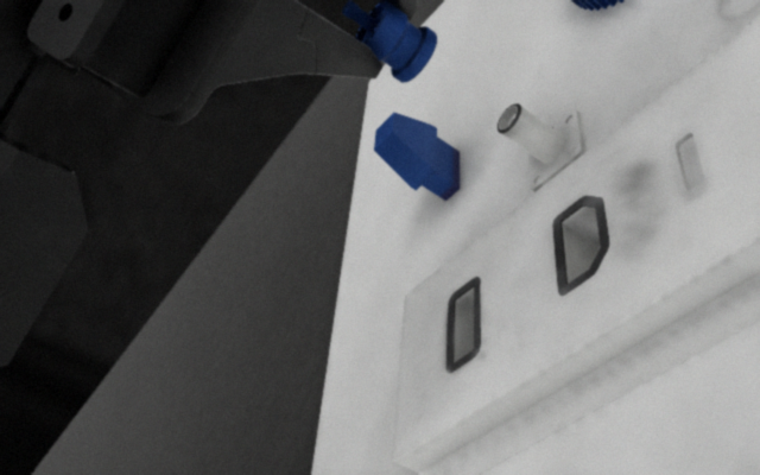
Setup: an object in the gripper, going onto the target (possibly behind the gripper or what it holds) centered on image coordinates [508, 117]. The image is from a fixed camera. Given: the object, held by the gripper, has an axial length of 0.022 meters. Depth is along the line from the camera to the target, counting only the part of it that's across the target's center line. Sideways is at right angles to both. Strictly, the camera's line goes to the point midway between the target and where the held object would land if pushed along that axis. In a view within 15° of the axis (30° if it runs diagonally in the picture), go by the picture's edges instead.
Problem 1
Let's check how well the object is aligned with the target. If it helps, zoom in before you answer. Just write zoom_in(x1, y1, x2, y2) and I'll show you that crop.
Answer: zoom_in(250, 0, 560, 310)
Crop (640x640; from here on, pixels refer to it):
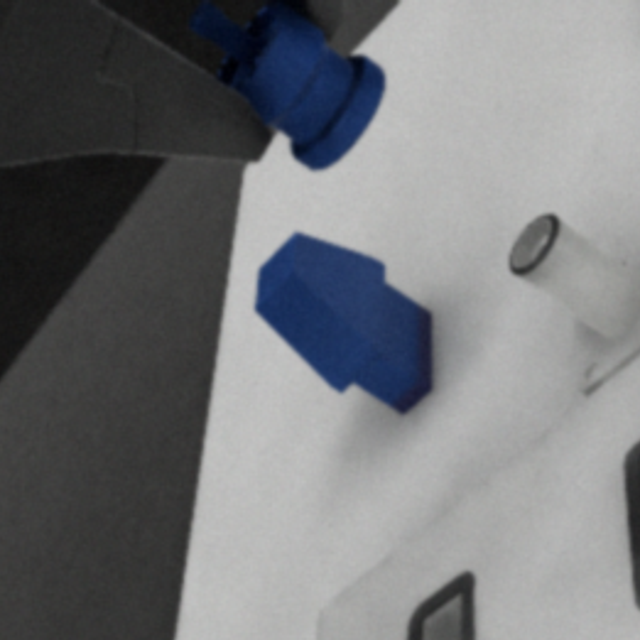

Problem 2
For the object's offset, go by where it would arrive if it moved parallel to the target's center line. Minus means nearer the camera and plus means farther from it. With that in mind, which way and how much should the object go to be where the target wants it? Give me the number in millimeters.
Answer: -8 mm

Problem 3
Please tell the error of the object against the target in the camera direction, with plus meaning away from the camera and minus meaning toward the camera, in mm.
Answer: +8 mm

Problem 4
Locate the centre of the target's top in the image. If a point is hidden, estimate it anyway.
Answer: (531, 242)

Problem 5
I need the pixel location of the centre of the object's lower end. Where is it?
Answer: (348, 120)

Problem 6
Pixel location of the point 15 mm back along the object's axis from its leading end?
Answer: (247, 48)

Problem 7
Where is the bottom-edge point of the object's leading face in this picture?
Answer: (313, 171)

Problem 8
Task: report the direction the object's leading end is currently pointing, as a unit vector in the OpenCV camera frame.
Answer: [0.79, 0.47, 0.40]

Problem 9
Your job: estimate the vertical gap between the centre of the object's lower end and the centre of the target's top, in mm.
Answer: 25

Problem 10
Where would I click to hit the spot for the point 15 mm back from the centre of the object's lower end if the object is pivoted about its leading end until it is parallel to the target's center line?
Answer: (246, 49)

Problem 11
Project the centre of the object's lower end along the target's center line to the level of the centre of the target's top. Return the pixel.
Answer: (507, 231)
